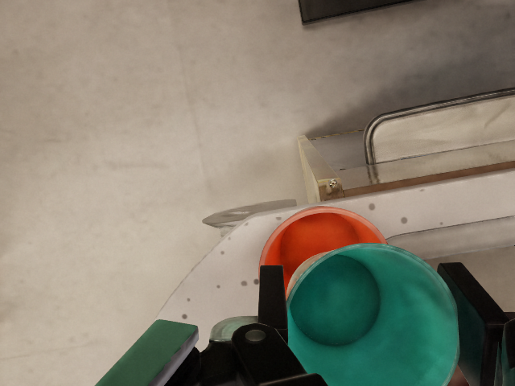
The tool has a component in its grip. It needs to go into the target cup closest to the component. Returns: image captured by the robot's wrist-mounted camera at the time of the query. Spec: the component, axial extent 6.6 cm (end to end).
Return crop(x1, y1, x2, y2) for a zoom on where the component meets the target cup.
crop(190, 136, 440, 386)
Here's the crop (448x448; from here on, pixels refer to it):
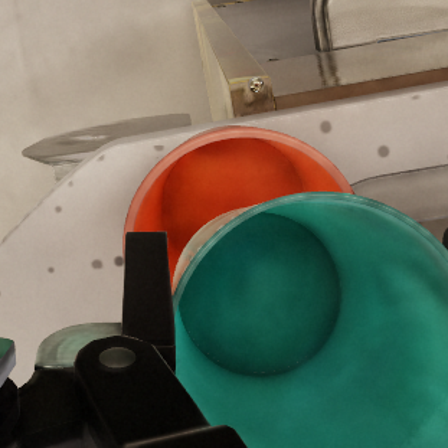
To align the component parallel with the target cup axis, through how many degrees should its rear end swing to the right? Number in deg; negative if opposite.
-7
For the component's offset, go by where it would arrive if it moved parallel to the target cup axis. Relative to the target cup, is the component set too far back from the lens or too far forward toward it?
Too far back from the lens, 2.5 mm.
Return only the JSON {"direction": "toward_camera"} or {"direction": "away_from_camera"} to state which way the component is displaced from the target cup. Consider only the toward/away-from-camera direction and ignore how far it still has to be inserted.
{"direction": "away_from_camera"}
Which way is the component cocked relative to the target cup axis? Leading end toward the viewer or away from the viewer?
away
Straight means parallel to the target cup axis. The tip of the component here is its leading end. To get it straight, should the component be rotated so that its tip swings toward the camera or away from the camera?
Toward the camera
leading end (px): [257, 292]
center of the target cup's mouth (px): [244, 248]
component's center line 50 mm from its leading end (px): [303, 333]
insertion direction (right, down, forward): [0.05, -0.15, 0.99]
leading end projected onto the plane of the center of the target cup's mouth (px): [248, 257]
